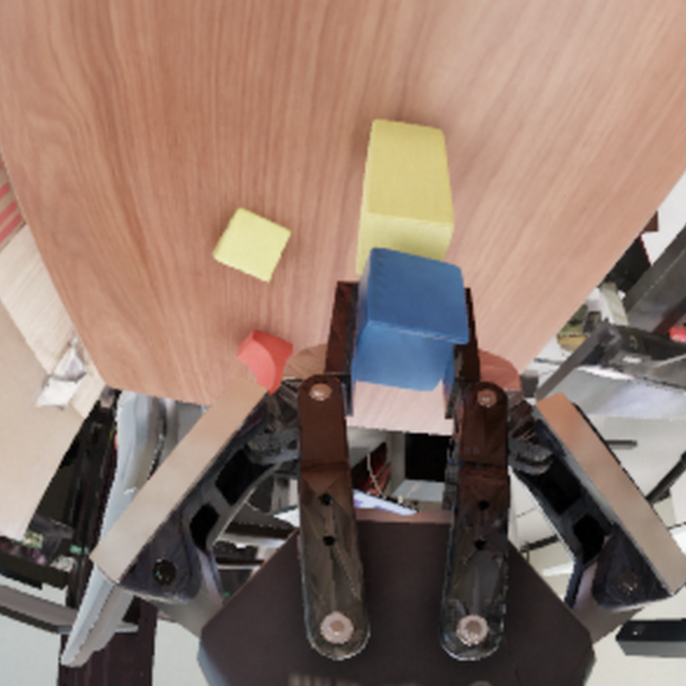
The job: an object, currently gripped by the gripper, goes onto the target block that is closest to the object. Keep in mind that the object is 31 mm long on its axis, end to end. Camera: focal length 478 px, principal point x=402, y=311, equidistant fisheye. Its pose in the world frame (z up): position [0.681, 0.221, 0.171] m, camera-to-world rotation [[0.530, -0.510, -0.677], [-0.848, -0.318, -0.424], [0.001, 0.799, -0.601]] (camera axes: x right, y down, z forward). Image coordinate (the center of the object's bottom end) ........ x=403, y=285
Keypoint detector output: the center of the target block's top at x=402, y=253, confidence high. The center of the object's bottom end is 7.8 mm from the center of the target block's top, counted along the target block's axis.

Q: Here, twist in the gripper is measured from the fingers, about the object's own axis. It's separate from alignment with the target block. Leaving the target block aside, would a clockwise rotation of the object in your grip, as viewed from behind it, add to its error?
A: Yes

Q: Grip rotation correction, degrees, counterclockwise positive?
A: +14°

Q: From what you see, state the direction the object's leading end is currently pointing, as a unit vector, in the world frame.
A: [-0.05, -0.03, -1.00]

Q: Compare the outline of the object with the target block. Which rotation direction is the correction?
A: Counterclockwise

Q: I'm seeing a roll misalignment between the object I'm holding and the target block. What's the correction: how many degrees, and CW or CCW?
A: 8° CCW

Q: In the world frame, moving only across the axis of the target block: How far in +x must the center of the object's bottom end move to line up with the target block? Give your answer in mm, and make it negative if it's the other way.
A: 6.0

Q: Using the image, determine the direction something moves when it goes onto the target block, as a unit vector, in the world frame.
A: [0.00, 0.00, -1.00]

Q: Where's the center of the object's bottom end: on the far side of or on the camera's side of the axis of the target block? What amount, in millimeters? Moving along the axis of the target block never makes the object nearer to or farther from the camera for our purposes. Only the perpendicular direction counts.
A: 7.3 mm to the far side

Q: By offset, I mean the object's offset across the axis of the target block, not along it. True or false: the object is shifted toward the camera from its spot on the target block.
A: False

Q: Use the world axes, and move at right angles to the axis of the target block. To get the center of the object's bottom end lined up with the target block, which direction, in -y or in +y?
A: +y

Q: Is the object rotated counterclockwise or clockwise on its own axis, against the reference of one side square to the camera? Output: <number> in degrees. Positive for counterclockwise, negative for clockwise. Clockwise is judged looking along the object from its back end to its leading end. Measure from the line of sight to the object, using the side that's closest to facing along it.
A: -18
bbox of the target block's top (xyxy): [354, 215, 456, 286]
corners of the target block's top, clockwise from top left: x=364, y=215, x=456, y=227, x=435, y=286, x=354, y=277
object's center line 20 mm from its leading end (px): x=403, y=333
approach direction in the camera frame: [0.00, -0.80, 0.60]
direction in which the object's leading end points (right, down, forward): [0.00, -0.76, 0.65]
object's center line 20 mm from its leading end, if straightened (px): x=403, y=335
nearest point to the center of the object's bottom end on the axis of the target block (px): x=402, y=270
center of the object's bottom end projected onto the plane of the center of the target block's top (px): x=403, y=268
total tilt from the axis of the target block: 3 deg
